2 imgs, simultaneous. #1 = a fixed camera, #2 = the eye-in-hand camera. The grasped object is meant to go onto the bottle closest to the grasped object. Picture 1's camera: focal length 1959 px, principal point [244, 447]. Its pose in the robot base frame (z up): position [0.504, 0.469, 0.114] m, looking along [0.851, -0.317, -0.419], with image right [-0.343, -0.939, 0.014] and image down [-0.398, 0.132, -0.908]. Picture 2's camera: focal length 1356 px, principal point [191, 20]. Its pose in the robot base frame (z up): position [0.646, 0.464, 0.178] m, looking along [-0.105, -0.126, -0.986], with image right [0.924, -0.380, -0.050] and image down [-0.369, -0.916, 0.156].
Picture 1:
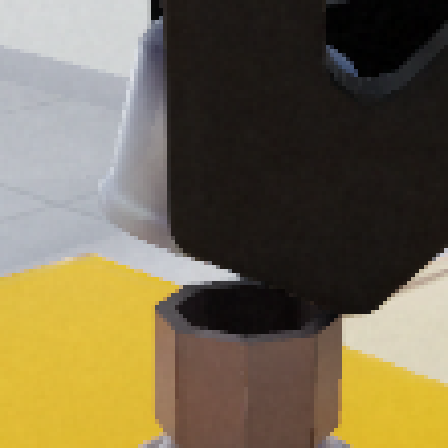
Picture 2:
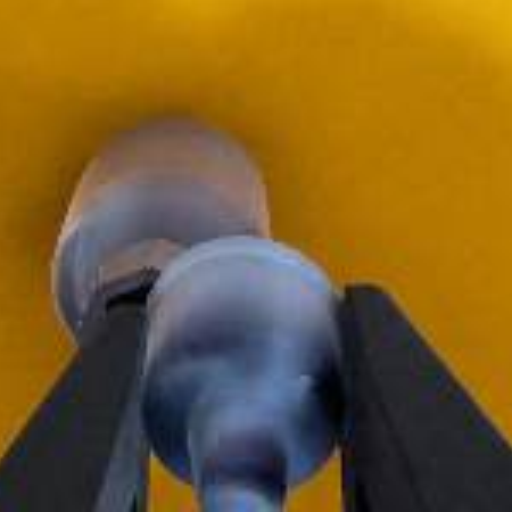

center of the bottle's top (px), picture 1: [247, 309]
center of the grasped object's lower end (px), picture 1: [214, 226]
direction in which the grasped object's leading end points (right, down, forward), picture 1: [-0.22, 0.88, 0.42]
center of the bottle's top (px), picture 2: [149, 338]
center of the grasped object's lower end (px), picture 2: [245, 323]
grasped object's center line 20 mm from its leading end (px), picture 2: [243, 486]
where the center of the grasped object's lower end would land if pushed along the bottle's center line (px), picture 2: [246, 310]
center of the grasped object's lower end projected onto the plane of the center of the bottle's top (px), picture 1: [214, 267]

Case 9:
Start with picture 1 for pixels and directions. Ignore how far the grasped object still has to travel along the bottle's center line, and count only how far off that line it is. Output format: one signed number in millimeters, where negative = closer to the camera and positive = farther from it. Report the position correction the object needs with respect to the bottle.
-8.4

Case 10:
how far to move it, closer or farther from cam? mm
closer, 8.4 mm

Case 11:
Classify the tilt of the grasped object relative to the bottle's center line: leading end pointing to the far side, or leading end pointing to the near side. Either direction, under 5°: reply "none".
none

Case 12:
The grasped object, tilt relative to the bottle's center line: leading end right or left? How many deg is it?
left, 12°
